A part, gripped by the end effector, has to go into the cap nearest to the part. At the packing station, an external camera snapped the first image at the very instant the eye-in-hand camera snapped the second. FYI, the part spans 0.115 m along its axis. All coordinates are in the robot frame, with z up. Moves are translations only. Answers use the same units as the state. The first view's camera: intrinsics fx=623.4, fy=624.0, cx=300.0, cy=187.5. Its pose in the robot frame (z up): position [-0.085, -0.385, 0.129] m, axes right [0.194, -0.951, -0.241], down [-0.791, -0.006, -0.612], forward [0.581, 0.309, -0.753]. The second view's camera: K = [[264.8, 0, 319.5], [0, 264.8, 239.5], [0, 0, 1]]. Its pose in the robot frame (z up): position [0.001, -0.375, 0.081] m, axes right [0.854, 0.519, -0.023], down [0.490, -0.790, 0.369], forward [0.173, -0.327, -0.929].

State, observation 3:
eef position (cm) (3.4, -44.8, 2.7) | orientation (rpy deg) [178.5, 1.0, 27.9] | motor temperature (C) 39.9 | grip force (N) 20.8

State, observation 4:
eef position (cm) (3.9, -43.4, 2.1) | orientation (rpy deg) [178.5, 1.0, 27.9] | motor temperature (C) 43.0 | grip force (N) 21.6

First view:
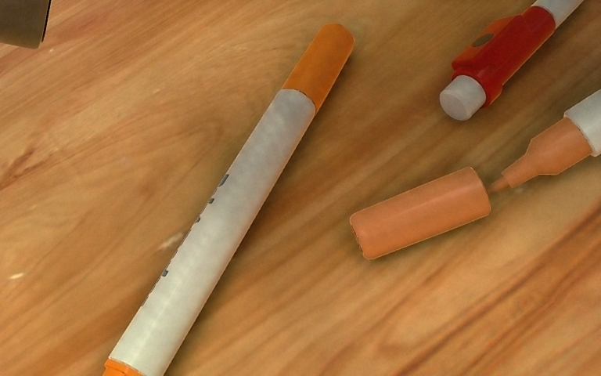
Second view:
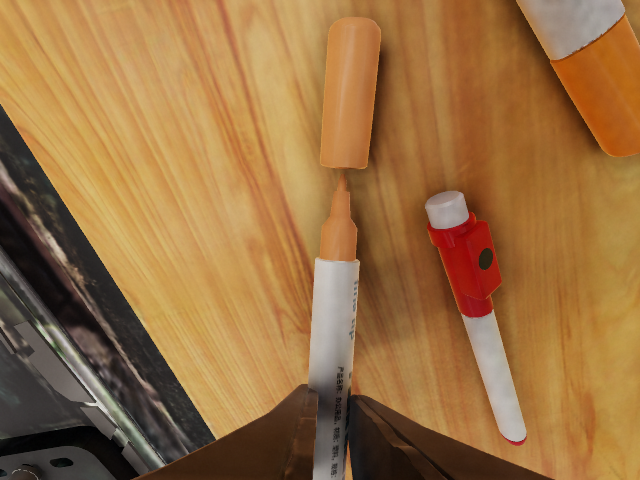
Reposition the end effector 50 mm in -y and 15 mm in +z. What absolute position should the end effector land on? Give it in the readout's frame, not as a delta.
(3.9, -48.4, 3.6)
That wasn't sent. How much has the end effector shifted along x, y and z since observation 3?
(0.5, 1.4, -0.6)
